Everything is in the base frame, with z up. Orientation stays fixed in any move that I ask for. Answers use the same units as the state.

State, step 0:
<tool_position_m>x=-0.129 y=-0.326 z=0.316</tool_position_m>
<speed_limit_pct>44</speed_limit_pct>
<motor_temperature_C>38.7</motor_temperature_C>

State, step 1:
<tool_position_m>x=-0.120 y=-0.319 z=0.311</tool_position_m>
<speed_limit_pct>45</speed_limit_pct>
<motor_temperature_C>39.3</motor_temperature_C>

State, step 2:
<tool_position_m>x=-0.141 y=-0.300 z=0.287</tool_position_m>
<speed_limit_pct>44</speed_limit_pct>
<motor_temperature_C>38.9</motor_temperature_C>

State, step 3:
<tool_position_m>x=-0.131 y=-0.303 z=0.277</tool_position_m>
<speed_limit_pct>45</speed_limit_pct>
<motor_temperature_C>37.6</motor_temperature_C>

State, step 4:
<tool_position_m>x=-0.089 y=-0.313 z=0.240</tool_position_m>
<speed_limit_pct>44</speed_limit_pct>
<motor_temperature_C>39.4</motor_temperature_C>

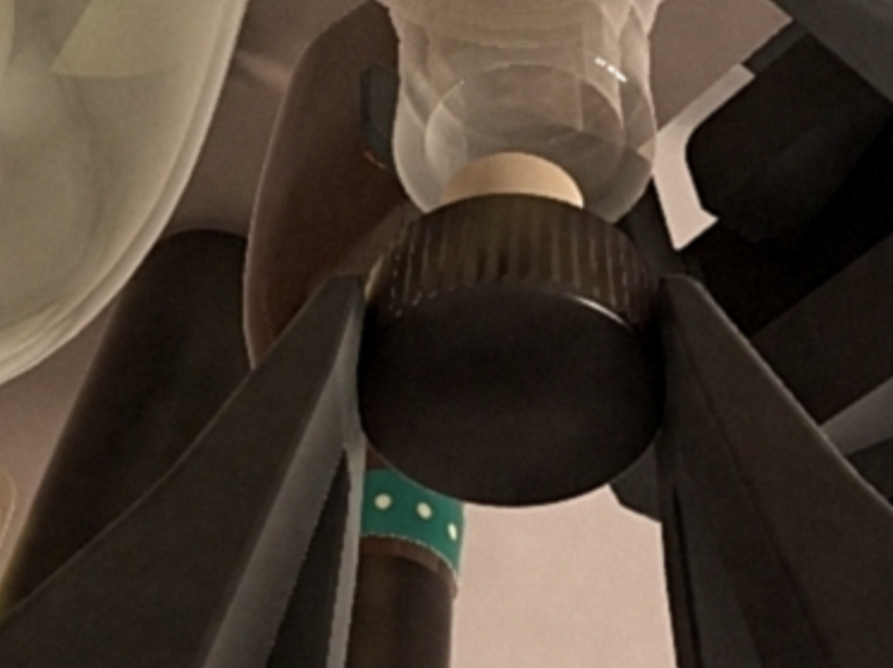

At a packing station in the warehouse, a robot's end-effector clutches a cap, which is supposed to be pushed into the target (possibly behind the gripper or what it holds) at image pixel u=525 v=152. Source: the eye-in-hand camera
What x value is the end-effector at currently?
-0.089 m

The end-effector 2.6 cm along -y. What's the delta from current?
x=0.000 y=-0.026 z=0.000

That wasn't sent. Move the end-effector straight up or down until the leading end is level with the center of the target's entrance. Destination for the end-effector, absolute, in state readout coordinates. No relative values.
x=-0.089 y=-0.313 z=0.233

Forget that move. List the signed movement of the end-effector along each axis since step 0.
x=0.040 y=0.013 z=-0.076
